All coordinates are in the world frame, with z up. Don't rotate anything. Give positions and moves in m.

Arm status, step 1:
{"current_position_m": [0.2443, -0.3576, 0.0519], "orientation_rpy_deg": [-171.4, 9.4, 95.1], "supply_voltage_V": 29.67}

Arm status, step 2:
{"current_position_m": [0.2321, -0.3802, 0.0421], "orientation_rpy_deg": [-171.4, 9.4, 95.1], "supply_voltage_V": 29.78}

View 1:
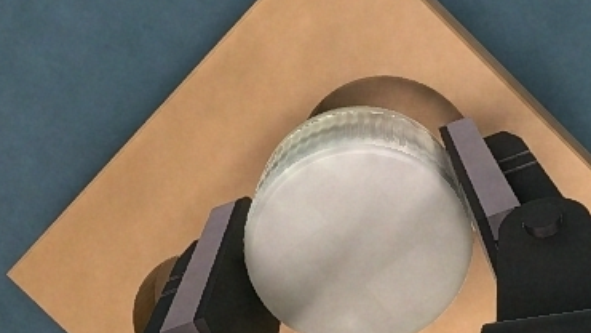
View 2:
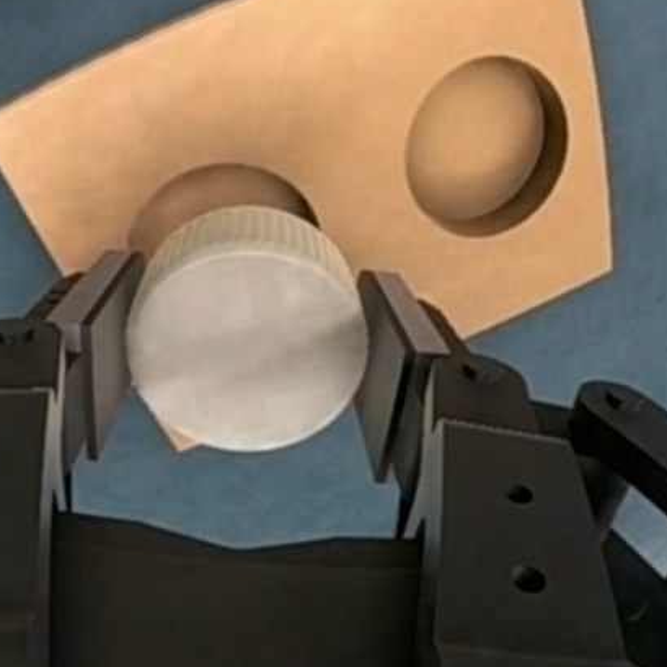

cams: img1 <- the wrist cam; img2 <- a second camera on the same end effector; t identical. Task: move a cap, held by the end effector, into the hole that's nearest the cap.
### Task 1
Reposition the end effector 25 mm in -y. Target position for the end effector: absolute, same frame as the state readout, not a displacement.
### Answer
[0.2321, -0.4052, 0.0421]
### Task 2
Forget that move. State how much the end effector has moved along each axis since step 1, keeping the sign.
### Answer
[-0.0122, -0.0226, -0.0098]
